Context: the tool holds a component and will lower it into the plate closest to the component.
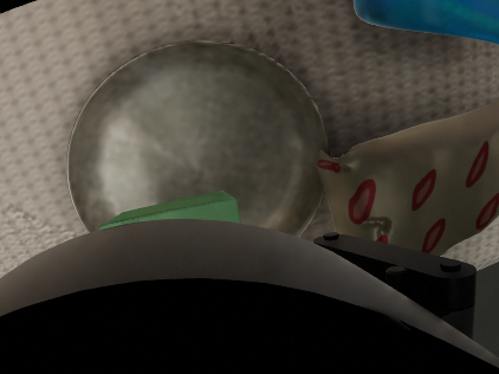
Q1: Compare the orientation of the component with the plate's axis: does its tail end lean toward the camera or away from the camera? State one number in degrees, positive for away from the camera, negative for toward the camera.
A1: -20.2
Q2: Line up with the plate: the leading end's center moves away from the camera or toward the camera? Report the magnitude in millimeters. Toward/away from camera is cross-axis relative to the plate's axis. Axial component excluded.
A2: Toward, 24.9 mm
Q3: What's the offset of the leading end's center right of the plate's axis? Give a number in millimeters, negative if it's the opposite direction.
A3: -13.7
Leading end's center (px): (182, 250)
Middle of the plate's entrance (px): (201, 177)
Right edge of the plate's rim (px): (327, 165)
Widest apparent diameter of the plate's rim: 259 px
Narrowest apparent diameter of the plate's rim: 238 px
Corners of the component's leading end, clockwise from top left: (120, 211), (224, 190), (241, 288), (144, 308)
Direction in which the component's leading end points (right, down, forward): [-0.10, -0.30, 0.95]
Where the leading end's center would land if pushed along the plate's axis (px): (180, 222)
